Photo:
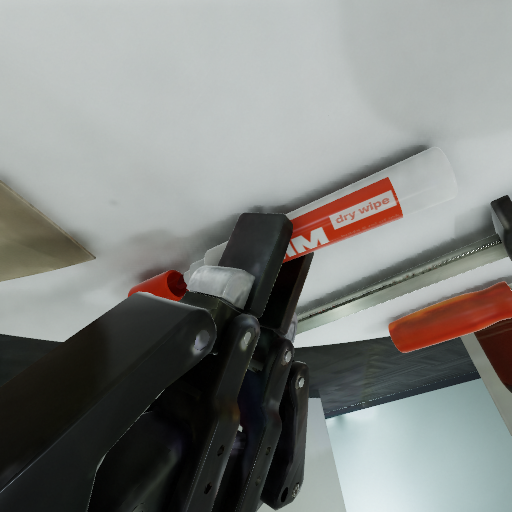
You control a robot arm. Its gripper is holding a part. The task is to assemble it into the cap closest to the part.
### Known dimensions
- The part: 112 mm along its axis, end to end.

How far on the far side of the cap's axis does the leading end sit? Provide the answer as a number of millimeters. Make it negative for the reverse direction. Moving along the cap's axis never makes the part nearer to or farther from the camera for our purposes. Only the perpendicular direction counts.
0
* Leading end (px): (178, 285)
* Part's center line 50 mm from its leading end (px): (277, 243)
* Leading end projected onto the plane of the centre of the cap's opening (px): (177, 285)
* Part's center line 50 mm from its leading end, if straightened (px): (270, 236)
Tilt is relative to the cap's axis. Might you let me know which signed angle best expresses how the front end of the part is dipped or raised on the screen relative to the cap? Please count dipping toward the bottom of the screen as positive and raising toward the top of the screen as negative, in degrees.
-4.7°
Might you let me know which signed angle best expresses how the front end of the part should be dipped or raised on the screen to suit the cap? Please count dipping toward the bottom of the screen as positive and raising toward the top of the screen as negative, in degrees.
+4.7°
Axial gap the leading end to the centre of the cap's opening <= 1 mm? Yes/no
Yes
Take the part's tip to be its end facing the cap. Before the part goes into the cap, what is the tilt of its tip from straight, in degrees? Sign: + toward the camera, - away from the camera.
+5.2°
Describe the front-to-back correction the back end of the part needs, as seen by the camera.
Leaning toward the camera
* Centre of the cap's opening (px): (177, 284)
